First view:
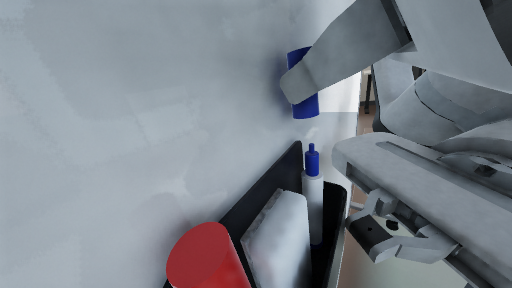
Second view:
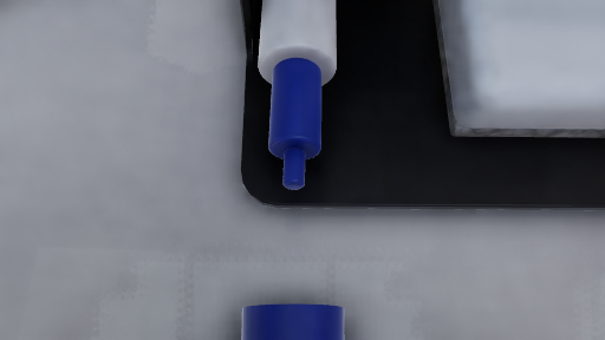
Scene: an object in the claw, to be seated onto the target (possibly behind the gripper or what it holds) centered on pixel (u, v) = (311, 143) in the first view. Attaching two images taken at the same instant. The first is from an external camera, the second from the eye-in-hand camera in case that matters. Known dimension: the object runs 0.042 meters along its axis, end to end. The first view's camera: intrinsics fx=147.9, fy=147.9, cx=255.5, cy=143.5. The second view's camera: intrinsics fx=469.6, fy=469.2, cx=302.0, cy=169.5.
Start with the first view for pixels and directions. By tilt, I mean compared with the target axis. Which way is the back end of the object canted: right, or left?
It's canted left.
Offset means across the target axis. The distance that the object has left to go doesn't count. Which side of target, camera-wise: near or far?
Far.
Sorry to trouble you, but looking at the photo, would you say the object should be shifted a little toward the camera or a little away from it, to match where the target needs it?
toward
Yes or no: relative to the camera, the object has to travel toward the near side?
Yes
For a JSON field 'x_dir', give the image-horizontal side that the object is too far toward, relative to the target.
left
